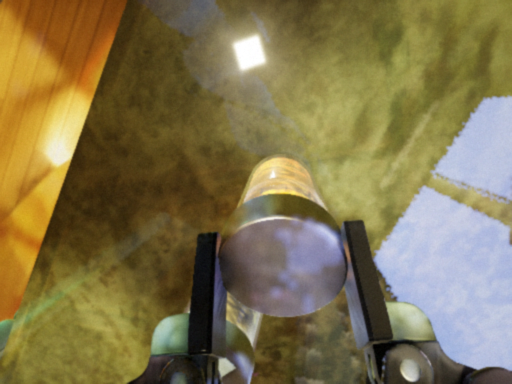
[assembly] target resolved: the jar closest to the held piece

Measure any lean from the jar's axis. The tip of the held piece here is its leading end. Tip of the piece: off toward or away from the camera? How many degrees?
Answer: Toward, 16°

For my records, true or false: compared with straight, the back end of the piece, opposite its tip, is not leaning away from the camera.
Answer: False

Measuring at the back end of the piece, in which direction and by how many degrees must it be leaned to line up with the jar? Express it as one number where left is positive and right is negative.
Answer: +2°

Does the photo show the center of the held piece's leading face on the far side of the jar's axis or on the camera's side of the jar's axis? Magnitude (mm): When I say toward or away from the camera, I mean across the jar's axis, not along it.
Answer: 0.6 mm to the far side

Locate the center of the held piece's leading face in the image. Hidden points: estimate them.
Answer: [280, 246]

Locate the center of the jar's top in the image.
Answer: [281, 237]

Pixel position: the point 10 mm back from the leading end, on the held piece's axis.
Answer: [280, 265]

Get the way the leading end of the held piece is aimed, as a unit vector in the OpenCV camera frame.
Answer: [0.09, -0.48, 0.87]

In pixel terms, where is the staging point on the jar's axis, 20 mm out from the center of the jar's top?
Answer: [279, 258]

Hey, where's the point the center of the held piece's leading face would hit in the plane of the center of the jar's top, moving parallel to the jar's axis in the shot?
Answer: [281, 238]

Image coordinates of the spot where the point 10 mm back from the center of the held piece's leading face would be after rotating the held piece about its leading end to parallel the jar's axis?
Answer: [279, 258]
